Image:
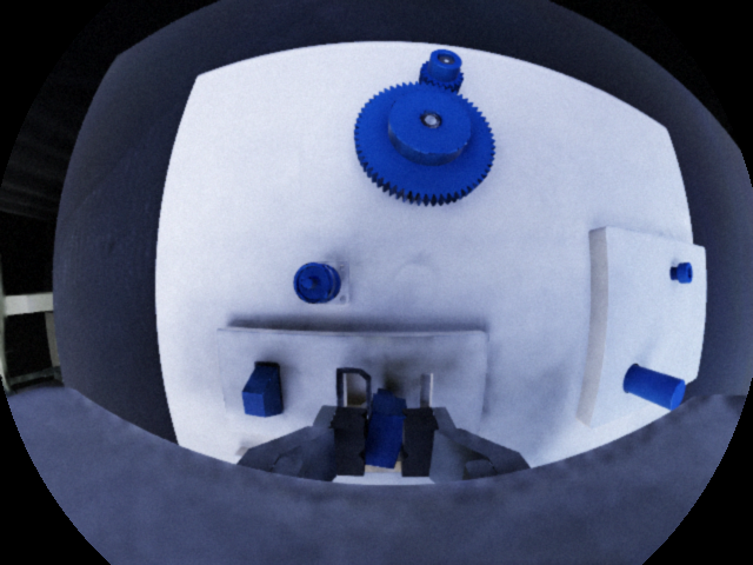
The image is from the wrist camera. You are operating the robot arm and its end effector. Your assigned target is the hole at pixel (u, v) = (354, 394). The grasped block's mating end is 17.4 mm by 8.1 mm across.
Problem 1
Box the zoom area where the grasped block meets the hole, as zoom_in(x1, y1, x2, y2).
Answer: zoom_in(320, 360, 440, 480)
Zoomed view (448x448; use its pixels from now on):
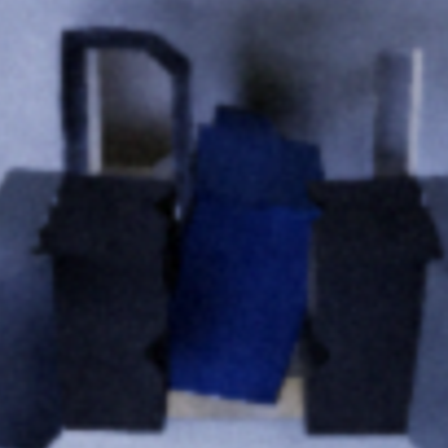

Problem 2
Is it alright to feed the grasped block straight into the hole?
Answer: No. Twist the grasped block 11° anticlockwise, as seen from its rear end. Move the grasped block 0.0120 m to the left and 0.0041 m nearer to the camera. Then guide it straight in.

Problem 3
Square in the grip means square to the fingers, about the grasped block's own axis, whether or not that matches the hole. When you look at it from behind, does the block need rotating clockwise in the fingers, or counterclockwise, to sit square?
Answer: counterclockwise

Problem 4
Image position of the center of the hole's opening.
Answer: (130, 129)

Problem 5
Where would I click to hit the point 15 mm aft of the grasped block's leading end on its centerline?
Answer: (236, 248)

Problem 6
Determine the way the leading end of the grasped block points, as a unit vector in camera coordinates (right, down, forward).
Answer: [0.03, 0.03, 1.00]

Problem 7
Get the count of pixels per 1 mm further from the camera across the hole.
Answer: 8.3

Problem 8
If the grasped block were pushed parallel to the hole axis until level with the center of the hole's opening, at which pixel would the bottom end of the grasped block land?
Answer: (237, 174)

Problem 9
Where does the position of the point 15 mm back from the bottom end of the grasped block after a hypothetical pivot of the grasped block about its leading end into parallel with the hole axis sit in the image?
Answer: (238, 251)
